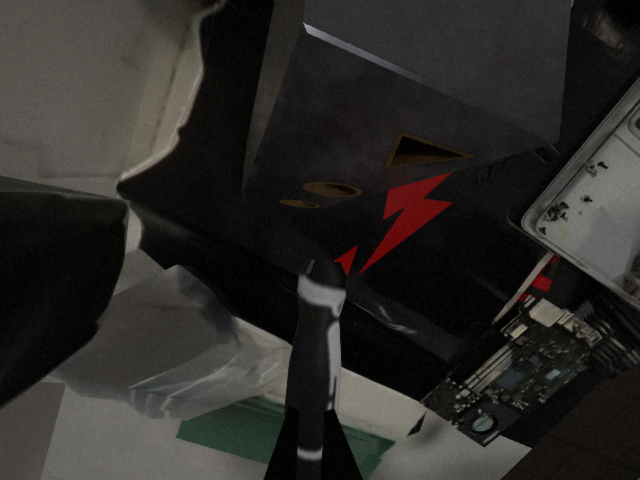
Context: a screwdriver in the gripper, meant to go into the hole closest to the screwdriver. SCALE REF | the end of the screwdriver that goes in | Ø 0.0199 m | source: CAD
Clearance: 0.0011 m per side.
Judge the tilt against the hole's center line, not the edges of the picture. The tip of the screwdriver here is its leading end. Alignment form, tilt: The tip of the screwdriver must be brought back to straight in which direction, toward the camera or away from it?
The tip must be brought back 6° toward the camera.
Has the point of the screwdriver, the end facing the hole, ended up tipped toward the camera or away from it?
Away from it
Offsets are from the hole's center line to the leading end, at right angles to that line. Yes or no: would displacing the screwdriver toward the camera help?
No
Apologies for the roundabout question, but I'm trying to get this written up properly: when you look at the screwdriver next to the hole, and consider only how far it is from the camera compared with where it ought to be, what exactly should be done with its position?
Move it farther from the camera
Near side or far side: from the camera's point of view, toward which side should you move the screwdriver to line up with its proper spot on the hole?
Far side
